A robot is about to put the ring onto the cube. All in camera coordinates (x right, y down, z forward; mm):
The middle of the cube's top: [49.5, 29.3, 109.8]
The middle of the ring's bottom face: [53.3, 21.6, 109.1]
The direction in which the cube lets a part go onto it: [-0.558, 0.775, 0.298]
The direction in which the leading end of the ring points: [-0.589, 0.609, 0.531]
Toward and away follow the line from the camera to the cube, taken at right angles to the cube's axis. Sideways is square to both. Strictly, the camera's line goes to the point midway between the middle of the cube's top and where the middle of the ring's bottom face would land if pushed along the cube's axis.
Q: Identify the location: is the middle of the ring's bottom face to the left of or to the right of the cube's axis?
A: Left
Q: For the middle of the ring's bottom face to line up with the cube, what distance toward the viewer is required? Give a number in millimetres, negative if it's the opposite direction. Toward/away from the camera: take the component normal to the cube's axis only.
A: 1.0
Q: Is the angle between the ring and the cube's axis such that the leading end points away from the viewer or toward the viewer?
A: Away
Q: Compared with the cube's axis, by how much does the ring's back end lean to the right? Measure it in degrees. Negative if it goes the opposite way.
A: 13
